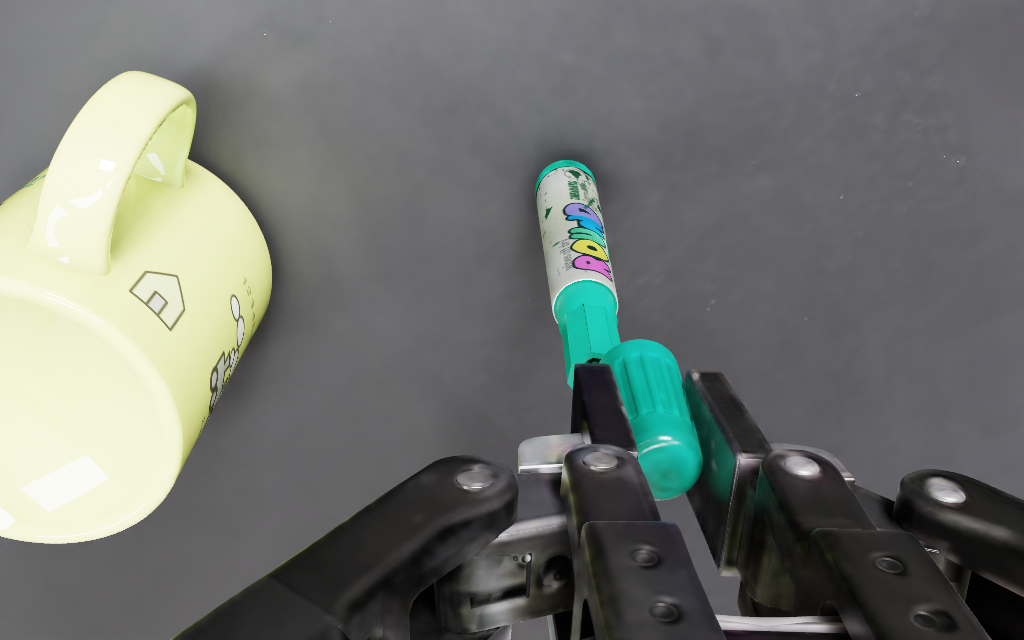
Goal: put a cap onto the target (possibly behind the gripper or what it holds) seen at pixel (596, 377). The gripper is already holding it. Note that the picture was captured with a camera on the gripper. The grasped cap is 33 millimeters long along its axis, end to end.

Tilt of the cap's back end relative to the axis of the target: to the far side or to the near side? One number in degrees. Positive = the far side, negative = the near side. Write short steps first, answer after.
If it were straight, the cap would be seen about 34° from end-on
It's seen about 32° from end-on
Its back end leans 34 - 32 = 2° to the near side, so its leading end points to the far side
Final answer: -2
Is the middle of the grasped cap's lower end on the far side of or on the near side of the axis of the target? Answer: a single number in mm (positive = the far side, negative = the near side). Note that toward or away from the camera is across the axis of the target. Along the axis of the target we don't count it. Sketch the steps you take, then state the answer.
Leading end at [636, 375], target at [596, 377]
Gap along the axis ≈ 7.5 mm
Pushed straight on, it lands at [631, 356]
Its miss has a component of 13.7 px to the near side
Scale that way ≈ 3.89 px/mm
Offset = 13.7 / 3.89 = 3.5 mm
Final answer: -3.5
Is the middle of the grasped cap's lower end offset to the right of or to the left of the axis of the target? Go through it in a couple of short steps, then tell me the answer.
Leading end at [636, 375], target at [596, 377]
Gap along the axis ≈ 7.5 mm
Pushed straight on, it lands at [631, 356]
Its miss has a component of 38.1 px right
Scale that way ≈ 4.67 px/mm
Offset = 38.1 / 4.67 = 8.2 mm
Final answer: Right
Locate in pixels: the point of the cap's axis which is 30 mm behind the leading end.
[659, 463]
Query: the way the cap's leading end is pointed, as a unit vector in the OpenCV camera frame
[0.00, -0.45, 0.89]
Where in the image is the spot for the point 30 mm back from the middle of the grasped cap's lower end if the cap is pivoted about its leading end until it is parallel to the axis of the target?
[658, 469]
